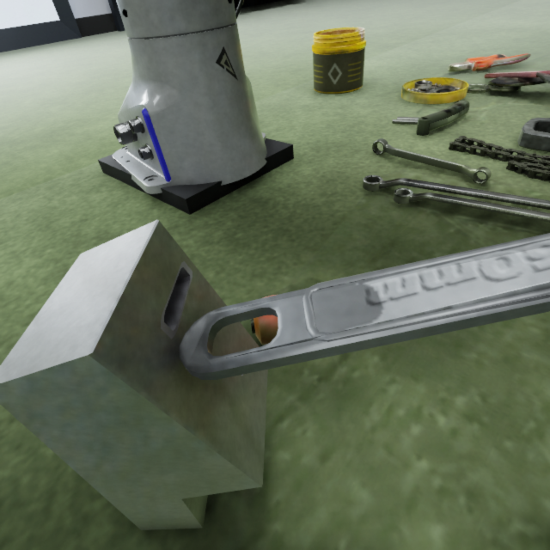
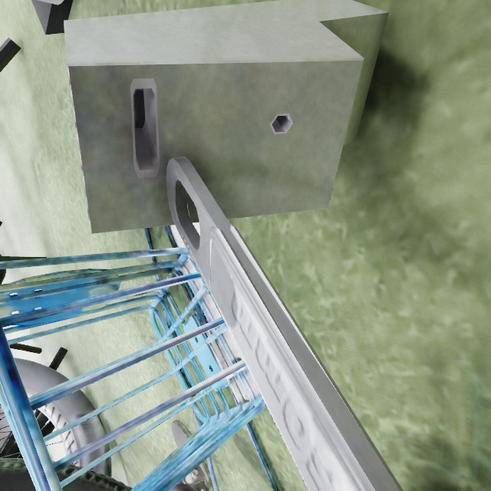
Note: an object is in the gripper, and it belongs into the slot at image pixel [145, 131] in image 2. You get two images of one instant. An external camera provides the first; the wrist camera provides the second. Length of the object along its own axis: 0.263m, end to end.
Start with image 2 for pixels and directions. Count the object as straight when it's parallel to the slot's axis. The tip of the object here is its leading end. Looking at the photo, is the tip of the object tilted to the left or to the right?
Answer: To the left.
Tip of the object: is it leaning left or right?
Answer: Left.
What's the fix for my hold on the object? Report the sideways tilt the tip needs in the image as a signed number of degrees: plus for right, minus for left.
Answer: 7°
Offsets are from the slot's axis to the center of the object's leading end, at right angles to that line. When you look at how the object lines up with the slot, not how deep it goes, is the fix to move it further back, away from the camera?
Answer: No
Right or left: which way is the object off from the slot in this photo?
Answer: It's off to the right.
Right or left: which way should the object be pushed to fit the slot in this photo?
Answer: It should be pushed to the left.
